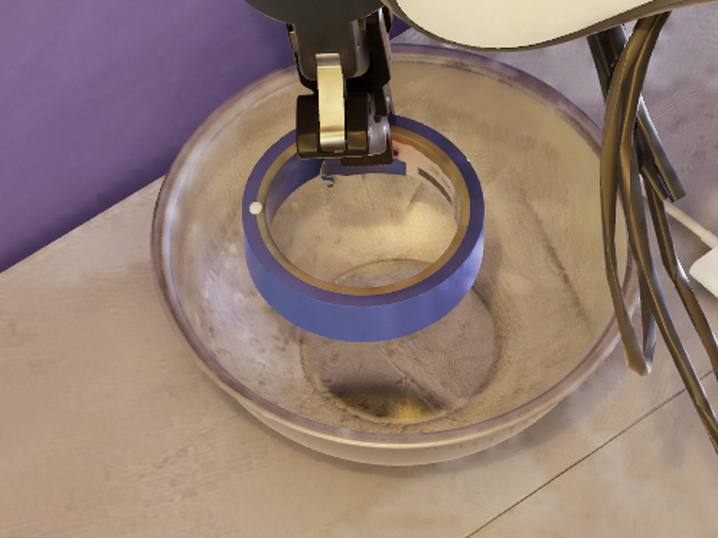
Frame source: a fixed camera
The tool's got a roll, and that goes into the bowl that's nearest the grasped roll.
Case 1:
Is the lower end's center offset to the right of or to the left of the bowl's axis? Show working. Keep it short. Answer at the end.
Lower end at [363, 243], bowl at [399, 235]
Gap along the axis ≈ 8.7 mm
Pushed straight in, it lands at [364, 255]
Its miss has a component of 35.2 px to the left
Scale that way ≈ 2.51 px/mm
Offset = 35.2 / 2.51 = 14.0 mm
=> left

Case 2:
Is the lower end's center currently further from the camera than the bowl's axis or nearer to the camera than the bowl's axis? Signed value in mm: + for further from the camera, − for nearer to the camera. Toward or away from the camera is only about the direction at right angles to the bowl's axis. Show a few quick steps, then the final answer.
Lower end at [363, 243], bowl at [399, 235]
Gap along the axis ≈ 8.7 mm
Pushed straight in, it lands at [364, 255]
Its miss has a component of 20.2 px nearer to the camera
Scale that way ≈ 2.04 px/mm
Offset = 20.2 / 2.04 = 9.9 mm
=> -9.9

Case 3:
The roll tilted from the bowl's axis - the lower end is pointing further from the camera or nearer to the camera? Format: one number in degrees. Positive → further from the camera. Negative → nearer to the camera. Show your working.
If it were straight, the roll would be seen about 36° from end-on
It's seen about 35° from end-on
Its top leans 36 - 35 = 1° nearer to the camera, so its lower end points further from the camera
=> 1
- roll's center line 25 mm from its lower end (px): [363, 205]
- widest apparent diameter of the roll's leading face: 239 px
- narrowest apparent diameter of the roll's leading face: 194 px
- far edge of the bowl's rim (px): [397, 52]
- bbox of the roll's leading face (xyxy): [244, 147, 483, 342]
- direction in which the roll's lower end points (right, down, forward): [-0.01, 0.56, 0.83]
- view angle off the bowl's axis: 36 degrees
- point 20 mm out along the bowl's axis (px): [399, 205]
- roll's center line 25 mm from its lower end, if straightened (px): [363, 205]
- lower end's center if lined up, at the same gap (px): [399, 222]
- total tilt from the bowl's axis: 0 degrees
